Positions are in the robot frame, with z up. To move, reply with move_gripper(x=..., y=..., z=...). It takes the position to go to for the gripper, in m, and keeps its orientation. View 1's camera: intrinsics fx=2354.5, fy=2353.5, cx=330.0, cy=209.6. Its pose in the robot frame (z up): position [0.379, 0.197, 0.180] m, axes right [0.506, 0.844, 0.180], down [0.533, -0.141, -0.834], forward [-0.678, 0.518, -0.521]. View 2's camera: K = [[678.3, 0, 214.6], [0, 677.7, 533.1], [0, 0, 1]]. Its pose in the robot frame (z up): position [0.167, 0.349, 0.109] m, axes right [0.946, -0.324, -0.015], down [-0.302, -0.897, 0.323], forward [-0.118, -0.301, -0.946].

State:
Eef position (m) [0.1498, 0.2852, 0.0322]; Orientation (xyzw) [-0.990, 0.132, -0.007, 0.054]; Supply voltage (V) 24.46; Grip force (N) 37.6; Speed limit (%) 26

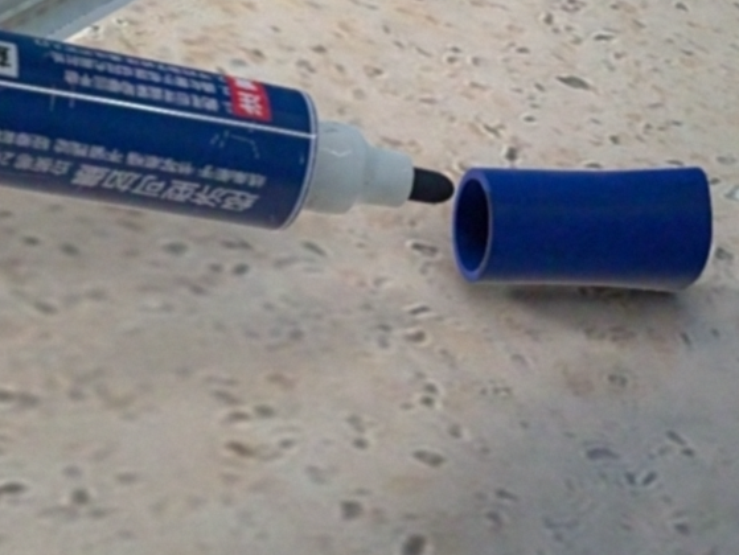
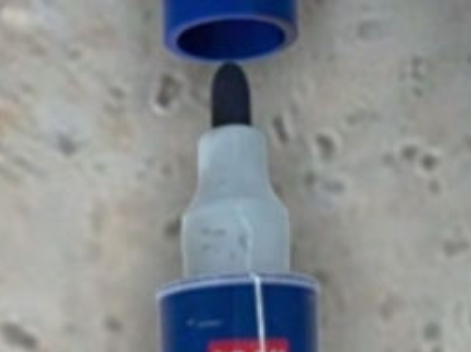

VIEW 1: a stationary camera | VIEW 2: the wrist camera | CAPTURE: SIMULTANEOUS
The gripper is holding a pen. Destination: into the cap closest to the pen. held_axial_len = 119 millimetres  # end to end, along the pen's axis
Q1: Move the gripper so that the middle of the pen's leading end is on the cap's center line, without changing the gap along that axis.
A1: move_gripper(x=0.1501, y=0.2851, z=0.0272)

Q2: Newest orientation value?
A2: [-0.990, 0.132, -0.007, 0.054]

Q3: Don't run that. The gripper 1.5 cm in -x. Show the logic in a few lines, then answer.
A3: Now at [0.1498, 0.2852, 0.0322]
Move by [-0.0150, 0.0000, 0.0000]
x: 0.1498 - 0.0150 = 0.1348
y: 0.2852 + 0.0000 = 0.2852
z: 0.0322 + 0.0000 = 0.0322
Answer: move_gripper(x=0.1348, y=0.2852, z=0.0322)
